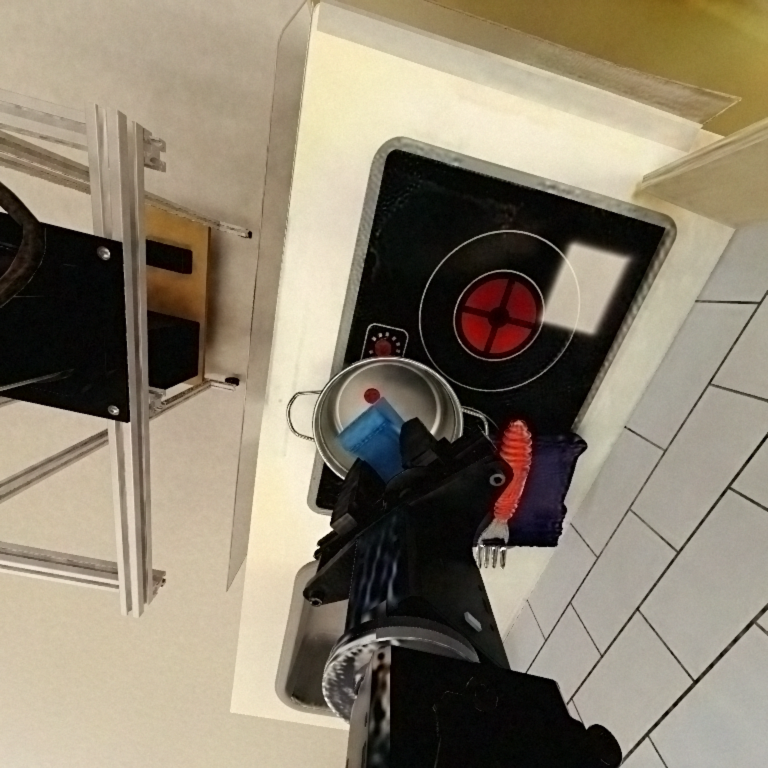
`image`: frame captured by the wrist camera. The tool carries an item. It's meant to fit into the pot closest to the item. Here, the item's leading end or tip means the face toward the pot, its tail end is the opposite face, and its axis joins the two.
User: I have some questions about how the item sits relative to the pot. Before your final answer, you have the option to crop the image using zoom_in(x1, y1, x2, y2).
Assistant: zoom_in(220, 280, 550, 610)
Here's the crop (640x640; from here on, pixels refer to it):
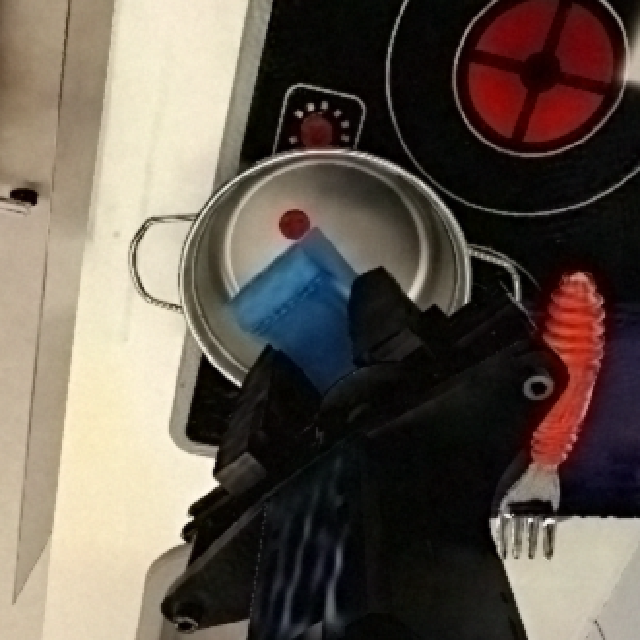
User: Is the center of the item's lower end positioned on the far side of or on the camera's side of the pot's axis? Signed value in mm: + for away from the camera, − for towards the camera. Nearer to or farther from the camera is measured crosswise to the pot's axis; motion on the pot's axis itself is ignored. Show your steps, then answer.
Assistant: Leading end at [344, 325], pot at [325, 291]
Gap along the axis ≈ 12.4 mm
Pushed straight in, it lands at [343, 306]
Its miss has a component of 16.0 px away from the camera
Scale that way ≈ 2.62 px/mm
Offset = 16.0 / 2.62 = 6.1 mm
Answer: 6.1
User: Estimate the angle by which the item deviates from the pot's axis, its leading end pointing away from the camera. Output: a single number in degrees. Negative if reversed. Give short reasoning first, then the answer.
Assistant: Leading end at [344, 325]
20 mm back along its center line: [336, 350]
If it were straight, that would be at [347, 362]
The difference has a component of 10.9 px towards the camera
At about 3.0 px/mm, that's 10.9 / 3.0 = 3.6 mm
Its tail end leans asin(3.6 / 20) = 10° that way, so its leading end points away from the camera
Answer: 10
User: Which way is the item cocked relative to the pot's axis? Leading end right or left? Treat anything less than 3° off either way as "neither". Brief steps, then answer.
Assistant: Leading end at [344, 325]
20 mm back along its center line: [336, 350]
If it were straight, that would be at [347, 362]
The difference has a component of 10.2 px left
At about 3.48 px/mm, that's 10.2 / 3.48 = 2.9 mm
Its tail end leans asin(2.9 / 20) = 8° that way, so its leading end points right
Answer: right
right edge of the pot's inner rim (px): [466, 286]
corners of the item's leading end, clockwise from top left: [250, 279], [316, 224], [442, 373], [371, 423]
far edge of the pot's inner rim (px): [330, 408]
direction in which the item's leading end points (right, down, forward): [0.16, -0.14, 0.98]
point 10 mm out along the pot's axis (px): [325, 305]
